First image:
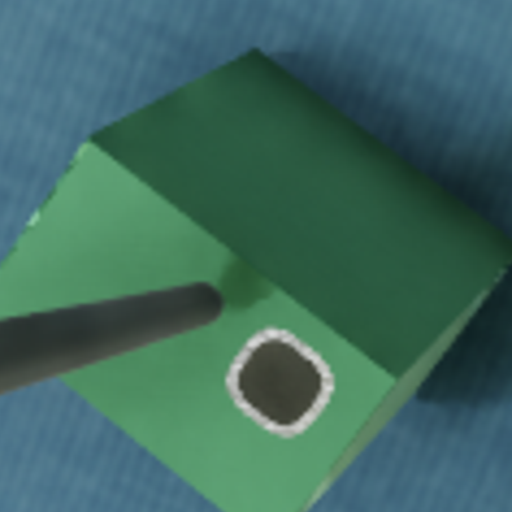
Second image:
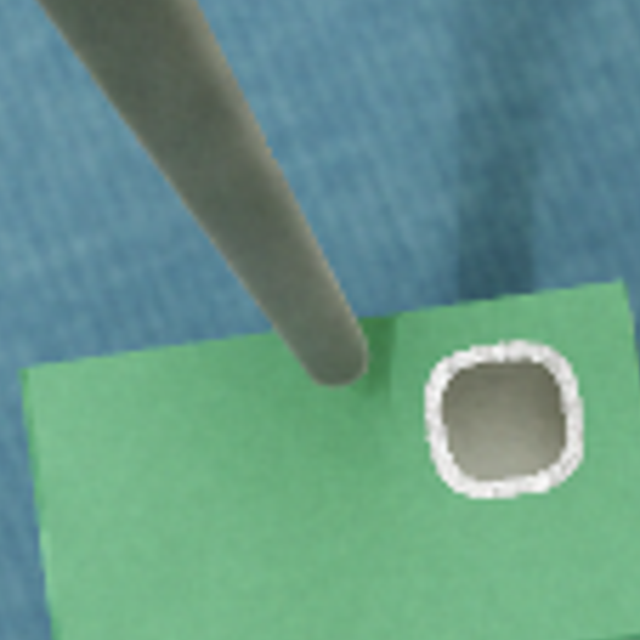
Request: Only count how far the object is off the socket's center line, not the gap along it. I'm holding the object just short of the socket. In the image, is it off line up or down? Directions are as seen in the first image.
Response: up

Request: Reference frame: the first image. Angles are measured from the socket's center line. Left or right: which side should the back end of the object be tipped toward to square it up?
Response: Right

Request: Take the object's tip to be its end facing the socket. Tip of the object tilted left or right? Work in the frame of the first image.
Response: Right

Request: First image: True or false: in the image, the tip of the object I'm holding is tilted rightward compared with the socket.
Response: True

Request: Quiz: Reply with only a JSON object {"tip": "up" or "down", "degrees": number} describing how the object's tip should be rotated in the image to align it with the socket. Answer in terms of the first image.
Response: {"tip": "up", "degrees": 7.2}

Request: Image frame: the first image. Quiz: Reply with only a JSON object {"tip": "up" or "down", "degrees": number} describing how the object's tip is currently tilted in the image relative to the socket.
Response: {"tip": "down", "degrees": 7.2}

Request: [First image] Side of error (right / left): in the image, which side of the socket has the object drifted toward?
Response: Left

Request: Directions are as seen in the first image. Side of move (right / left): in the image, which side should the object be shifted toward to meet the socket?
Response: Right

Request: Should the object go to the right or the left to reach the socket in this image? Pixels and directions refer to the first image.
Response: The right
